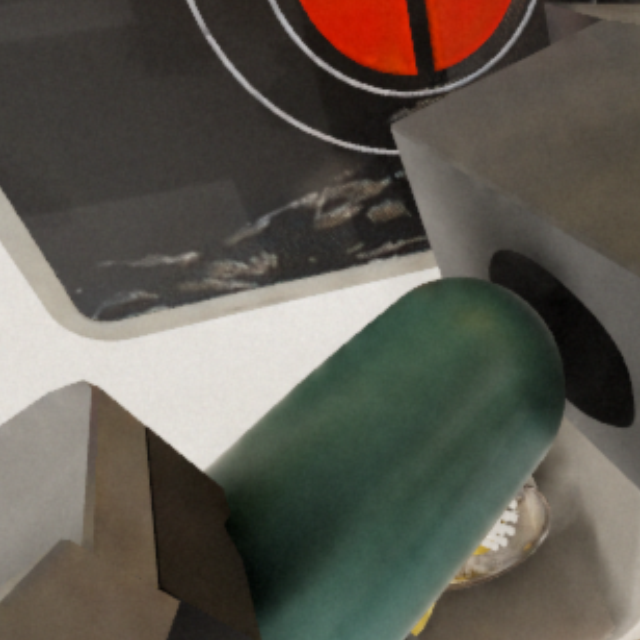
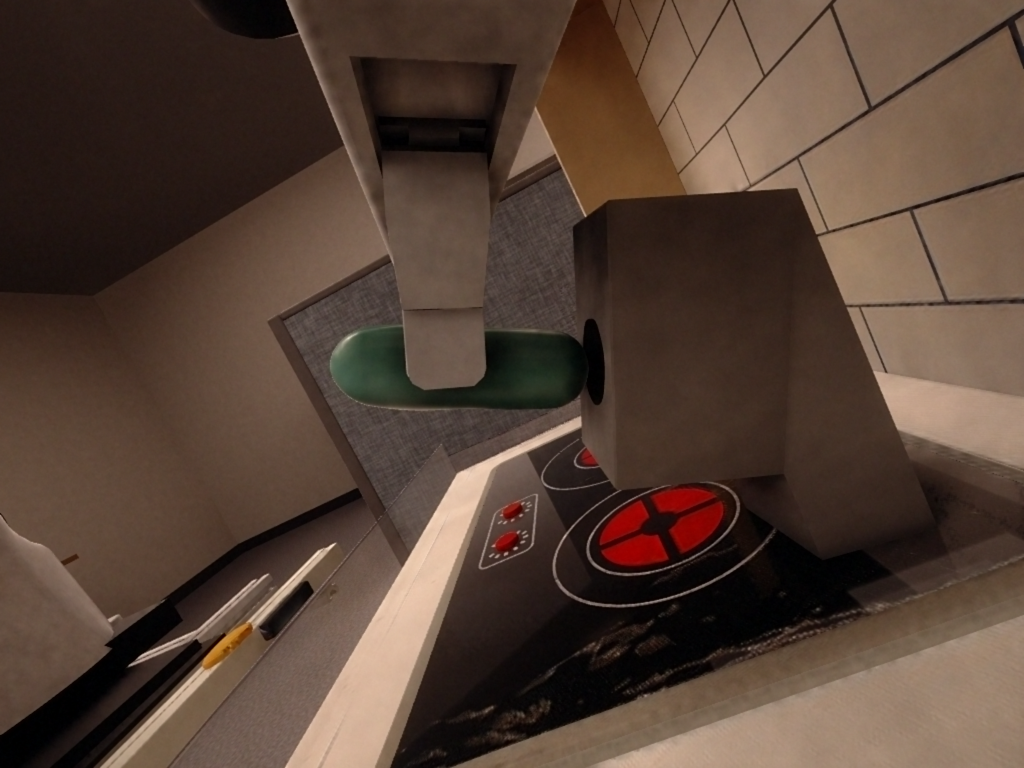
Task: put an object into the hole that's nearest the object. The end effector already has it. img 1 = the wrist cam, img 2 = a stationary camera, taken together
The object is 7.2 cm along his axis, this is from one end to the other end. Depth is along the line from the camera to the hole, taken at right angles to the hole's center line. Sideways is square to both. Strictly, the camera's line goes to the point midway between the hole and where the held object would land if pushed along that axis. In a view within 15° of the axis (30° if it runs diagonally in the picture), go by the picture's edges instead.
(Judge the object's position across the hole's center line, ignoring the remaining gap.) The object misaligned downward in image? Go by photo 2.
Yes
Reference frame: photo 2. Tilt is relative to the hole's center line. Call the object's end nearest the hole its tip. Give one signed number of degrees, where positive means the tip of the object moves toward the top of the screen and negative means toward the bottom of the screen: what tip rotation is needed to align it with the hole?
5
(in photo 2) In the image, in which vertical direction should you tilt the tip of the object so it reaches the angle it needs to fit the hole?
Up
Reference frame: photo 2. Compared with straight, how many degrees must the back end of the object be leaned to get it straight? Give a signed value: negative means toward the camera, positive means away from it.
+6°
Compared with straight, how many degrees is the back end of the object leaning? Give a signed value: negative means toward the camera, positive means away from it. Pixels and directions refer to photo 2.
-6°
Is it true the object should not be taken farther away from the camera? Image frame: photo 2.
Yes
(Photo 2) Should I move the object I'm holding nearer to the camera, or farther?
I should move it nearer.
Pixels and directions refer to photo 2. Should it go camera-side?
Yes.
